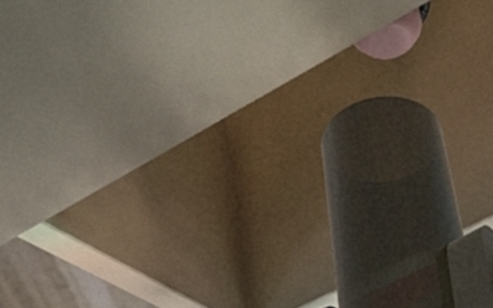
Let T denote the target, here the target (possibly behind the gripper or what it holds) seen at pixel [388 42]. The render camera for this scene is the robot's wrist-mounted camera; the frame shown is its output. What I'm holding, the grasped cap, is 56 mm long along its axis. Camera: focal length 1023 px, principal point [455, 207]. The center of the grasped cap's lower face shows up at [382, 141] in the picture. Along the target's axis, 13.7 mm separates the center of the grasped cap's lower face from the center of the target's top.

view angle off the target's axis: 46°
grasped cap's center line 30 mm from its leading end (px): [407, 298]

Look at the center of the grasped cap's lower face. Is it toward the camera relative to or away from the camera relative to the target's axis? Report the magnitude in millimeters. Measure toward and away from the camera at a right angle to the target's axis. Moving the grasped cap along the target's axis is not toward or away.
away, 6.6 mm
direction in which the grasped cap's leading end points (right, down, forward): [-0.16, -0.74, 0.66]
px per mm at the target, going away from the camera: 4.5

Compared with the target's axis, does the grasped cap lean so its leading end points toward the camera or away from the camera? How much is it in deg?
away, 7°

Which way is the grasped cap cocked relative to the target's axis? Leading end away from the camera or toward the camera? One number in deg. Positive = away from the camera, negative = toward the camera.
+7
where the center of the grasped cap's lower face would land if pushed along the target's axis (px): [368, 76]

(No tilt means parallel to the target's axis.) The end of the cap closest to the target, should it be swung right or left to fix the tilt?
It should be swung left.

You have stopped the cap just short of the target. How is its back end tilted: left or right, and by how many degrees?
Left, 2°
